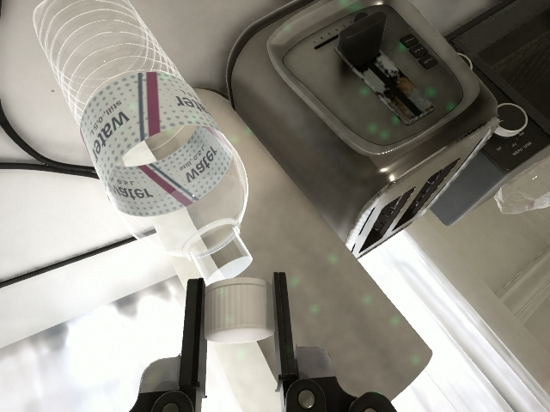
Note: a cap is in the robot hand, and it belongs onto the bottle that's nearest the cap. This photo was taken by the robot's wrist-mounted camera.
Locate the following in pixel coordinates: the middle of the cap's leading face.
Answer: (238, 290)
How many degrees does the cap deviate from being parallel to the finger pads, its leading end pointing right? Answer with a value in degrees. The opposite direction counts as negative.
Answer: -0.4
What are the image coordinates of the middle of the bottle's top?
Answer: (230, 271)
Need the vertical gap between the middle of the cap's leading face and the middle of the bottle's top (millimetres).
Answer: 9.5
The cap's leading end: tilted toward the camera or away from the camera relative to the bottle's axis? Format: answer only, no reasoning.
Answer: away
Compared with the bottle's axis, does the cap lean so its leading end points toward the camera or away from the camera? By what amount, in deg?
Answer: 7.7° away
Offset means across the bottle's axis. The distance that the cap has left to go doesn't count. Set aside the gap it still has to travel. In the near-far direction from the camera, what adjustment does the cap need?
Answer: Move it farther from the camera.
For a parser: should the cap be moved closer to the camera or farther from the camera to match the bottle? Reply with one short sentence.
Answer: It should be moved farther from the camera.
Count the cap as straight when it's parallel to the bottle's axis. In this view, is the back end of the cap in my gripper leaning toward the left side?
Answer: Yes
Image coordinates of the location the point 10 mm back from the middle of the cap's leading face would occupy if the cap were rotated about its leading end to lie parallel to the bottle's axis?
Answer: (250, 311)
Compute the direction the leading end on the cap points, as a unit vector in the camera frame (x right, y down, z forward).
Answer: [-0.09, -0.84, 0.54]
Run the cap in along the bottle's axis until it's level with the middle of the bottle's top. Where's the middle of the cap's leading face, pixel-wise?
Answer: (227, 270)
